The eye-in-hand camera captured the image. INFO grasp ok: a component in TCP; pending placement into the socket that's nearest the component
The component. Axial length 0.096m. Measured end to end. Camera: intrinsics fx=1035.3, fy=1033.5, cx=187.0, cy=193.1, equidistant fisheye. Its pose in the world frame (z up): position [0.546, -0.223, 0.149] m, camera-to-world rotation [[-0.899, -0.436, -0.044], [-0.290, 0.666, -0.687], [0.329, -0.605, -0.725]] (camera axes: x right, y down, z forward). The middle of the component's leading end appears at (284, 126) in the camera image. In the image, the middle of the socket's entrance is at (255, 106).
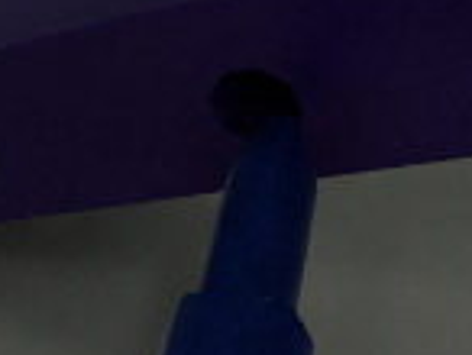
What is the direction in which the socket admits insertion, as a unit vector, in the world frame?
[0.00, -1.00, 0.00]

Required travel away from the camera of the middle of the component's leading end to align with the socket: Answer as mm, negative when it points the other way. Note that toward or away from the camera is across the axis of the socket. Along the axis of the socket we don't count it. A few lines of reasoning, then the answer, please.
Leading end at (284, 126), socket at (255, 106)
Gap along the axis ≈ 4.4 mm
Pushed straight in, it lands at (292, 102)
Its miss has a component of 17.1 px nearer to the camera
Scale that way ≈ 6.6 px/mm
Offset = 17.1 / 6.6 = 2.6 mm
Answer: +2.6

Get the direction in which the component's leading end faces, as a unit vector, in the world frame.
[0.10, -1.00, 0.01]

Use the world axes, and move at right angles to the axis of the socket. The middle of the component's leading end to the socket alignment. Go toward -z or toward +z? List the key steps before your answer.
Move to the right ≈ -3.8 mm, along [-0.99, 0.00, 0.13]
Move further from the camera ≈ 2.6 mm, along [-0.13, 0.00, -0.99]
z: -3.8 × 0.13 + 2.6 × -0.99 = -3.1 mm
Answer: -z

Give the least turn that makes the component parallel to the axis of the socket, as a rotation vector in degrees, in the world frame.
[1, 0, -6]

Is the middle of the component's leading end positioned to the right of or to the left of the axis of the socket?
Right
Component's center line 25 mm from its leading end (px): (246, 302)
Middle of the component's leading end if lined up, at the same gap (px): (246, 130)
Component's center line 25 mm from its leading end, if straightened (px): (224, 290)
